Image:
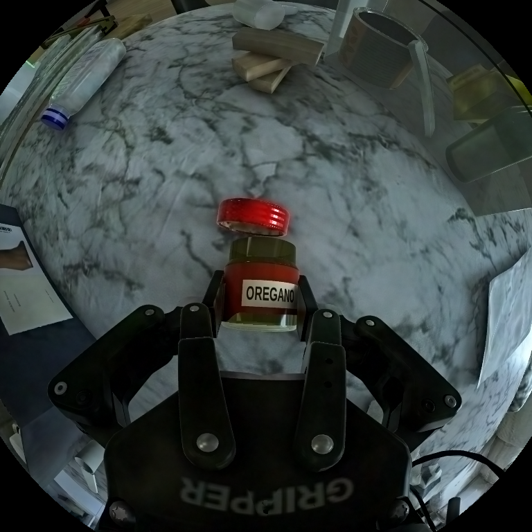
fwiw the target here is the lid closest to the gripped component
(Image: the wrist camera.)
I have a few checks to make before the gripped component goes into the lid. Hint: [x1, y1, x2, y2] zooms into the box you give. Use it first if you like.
[190, 190, 340, 340]
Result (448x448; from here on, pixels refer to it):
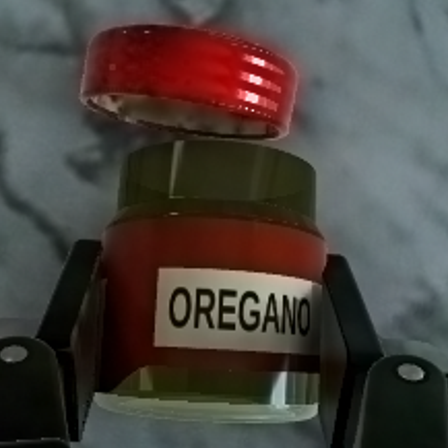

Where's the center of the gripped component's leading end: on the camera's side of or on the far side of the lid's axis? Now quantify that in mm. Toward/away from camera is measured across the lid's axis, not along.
Hard to tell from this view: somewhere between 3 mm to the camera's side and 8 mm to the far side. A closer look or another angle would help.

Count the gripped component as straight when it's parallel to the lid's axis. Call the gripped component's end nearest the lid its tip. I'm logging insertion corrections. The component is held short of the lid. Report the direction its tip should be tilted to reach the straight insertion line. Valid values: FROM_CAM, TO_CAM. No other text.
TO_CAM

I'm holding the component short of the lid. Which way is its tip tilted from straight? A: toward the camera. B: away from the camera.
B

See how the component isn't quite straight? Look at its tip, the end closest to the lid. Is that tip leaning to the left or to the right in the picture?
Left

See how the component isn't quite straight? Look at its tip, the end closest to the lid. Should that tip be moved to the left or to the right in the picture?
Right
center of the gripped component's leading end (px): (218, 173)
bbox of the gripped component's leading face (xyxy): [121, 139, 315, 200]
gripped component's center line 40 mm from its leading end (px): (208, 371)
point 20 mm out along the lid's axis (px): (167, 214)
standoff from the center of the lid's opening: 10 mm
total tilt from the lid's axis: 14°
